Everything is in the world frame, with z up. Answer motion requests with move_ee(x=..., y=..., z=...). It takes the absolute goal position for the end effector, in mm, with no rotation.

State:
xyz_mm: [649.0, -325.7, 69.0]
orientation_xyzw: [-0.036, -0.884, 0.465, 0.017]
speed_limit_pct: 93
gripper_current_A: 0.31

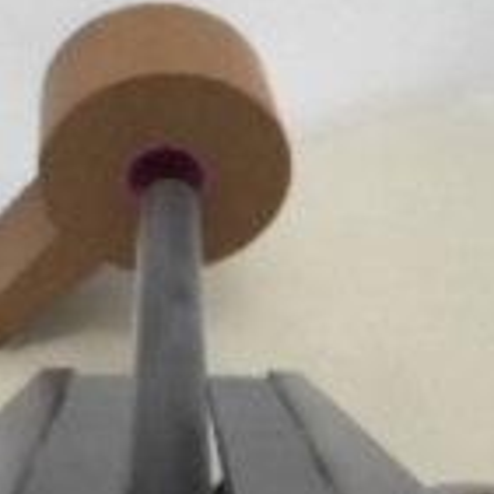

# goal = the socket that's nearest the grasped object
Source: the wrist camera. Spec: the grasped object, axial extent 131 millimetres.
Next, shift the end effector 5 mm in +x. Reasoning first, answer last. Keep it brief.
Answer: Now at [649.0, -325.7, 69.0]
Move by [5.0, 0.0, 0.0]
x: 649.0 + 5.0 = 654.0
y: -325.7 + 0.0 = -325.7
z: 69.0 + 0.0 = 69.0
Final answer: move_ee(x=654.0, y=-325.7, z=69.0)
